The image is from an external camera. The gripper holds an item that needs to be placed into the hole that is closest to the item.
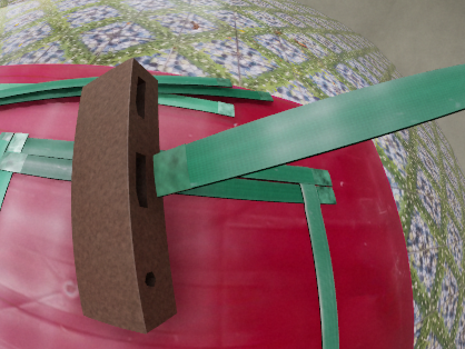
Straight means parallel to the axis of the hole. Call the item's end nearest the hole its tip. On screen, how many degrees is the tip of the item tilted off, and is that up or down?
3°, down
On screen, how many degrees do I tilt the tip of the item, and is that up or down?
3°, up
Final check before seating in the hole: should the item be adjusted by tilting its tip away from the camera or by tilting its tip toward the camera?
It should be adjusted by tilting its tip 4° toward the camera.
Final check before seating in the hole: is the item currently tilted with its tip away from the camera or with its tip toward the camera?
It is tilted with its tip 4° away from the camera.
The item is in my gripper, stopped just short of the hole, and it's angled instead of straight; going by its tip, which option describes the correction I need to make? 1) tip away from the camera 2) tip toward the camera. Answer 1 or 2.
2
